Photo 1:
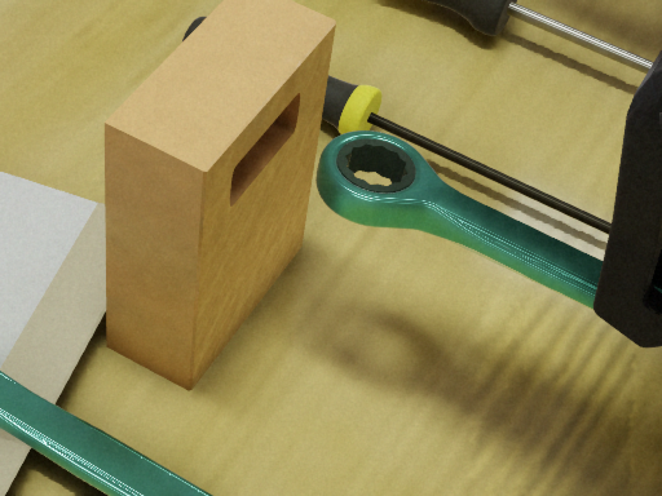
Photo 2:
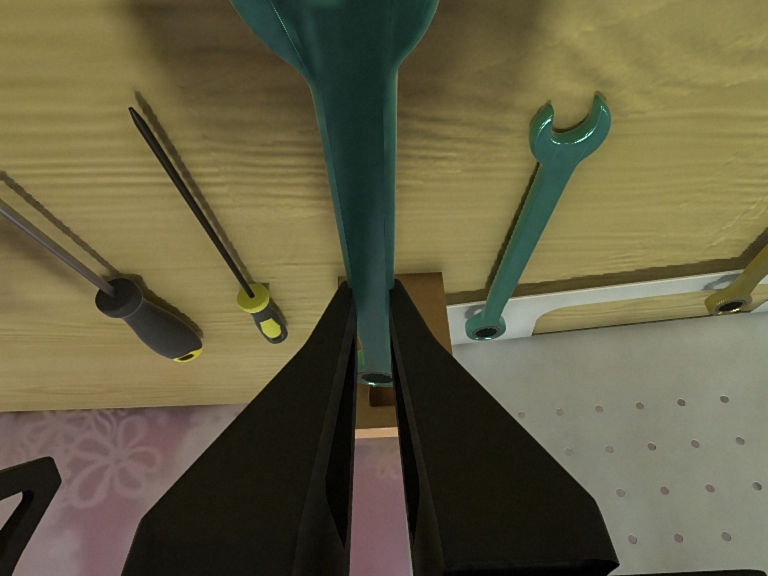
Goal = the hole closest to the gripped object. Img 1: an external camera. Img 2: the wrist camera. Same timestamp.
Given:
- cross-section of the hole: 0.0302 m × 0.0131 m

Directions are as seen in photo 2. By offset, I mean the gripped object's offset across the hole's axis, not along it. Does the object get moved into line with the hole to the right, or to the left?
right
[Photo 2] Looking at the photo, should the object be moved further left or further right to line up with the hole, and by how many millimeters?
Further right, 9.8 mm
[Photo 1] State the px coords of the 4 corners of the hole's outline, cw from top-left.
(301, 89), (296, 129), (228, 210), (232, 170)
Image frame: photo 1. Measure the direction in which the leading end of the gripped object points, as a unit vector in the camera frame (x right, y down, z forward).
[-0.87, -0.43, 0.22]
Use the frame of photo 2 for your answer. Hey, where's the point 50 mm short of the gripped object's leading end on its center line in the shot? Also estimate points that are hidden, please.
(375, 336)
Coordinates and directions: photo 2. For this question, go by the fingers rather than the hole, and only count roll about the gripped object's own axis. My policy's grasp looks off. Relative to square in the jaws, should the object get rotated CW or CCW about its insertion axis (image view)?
CCW
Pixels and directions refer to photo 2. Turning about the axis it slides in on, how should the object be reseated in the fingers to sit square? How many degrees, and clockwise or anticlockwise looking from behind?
7.6 degrees anticlockwise
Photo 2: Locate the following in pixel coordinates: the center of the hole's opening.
(400, 391)
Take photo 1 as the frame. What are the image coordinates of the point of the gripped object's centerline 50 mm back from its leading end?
(521, 249)
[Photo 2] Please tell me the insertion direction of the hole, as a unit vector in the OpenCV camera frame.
[0.01, 0.47, 0.88]
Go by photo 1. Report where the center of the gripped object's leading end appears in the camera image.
(323, 154)
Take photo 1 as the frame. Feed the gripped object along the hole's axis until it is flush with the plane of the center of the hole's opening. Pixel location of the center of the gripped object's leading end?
(285, 136)
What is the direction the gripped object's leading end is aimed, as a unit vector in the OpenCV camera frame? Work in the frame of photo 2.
[0.01, 0.48, 0.88]
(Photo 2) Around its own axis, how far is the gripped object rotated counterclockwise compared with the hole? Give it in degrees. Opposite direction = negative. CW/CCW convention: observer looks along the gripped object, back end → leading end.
-7.7
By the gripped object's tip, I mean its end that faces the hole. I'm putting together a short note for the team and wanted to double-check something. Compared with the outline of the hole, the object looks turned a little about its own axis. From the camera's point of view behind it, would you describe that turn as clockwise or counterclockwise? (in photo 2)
Clockwise
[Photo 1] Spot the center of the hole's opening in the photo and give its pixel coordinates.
(265, 149)
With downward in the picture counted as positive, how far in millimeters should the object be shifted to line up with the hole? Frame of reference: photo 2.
+3.6 mm
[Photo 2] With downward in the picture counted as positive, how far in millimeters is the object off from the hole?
-3.6 mm
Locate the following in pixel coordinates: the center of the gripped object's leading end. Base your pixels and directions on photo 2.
(379, 377)
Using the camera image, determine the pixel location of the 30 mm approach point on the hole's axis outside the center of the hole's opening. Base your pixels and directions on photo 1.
(383, 206)
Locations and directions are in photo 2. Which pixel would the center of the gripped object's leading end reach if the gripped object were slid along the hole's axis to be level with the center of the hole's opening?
(379, 383)
